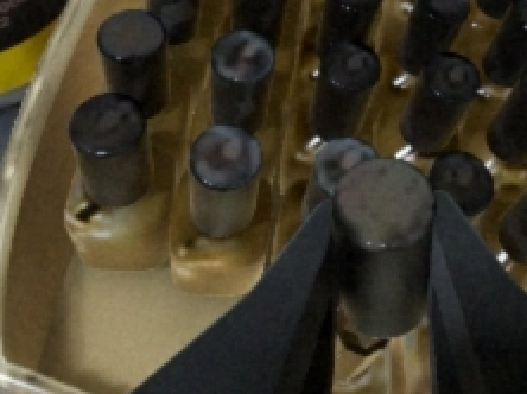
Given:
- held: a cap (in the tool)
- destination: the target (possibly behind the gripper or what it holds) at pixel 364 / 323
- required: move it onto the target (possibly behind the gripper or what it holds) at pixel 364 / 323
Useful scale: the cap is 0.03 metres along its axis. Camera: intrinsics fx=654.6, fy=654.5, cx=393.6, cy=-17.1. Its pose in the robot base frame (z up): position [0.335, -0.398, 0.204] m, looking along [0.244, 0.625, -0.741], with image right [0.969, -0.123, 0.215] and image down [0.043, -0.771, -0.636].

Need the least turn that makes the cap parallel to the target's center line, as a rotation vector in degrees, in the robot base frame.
[12, 11, 0]
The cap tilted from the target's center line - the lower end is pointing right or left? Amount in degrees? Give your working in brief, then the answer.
Lower end at [385, 294]
20 mm back along its center line: [384, 233]
If it were straight, that would be at [412, 257]
The difference has a component of 26.7 px left
At about 6.33 px/mm, that's 26.7 / 6.33 = 4.2 mm
Its top leans asin(4.2 / 20) = 12° that way, so its lower end points right
Answer: 12 deg right
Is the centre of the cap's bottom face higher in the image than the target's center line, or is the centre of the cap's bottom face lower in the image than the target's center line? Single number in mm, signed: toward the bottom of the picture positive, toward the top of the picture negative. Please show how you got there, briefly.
Lower end at [385, 294], target at [364, 323]
Gap along the axis ≈ 19.9 mm
Pushed straight on, it lands at [364, 322]
Its miss has a component of 0.2 px toward the top of the picture
Scale that way ≈ 5.54 px/mm
Offset = 0.2 / 5.54 = 0.0 mm
Answer: 0.0
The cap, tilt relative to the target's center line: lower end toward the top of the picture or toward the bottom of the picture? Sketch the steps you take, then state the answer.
Lower end at [385, 294]
20 mm back along its center line: [384, 233]
If it were straight, that would be at [412, 257]
The difference has a component of 23.8 px toward the top of the picture
At about 6.59 px/mm, that's 23.8 / 6.59 = 3.6 mm
Its top leans asin(3.6 / 20) = 10° that way, so its lower end points toward the bottom of the picture
Answer: down
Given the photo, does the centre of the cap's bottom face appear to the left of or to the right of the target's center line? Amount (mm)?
0.1 mm right
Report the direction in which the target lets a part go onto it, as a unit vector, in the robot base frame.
[0.00, 0.00, -1.00]
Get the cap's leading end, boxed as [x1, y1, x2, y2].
[340, 251, 430, 341]
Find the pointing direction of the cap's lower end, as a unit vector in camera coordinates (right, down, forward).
[0.00, 0.78, 0.63]
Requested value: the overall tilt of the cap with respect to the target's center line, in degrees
16
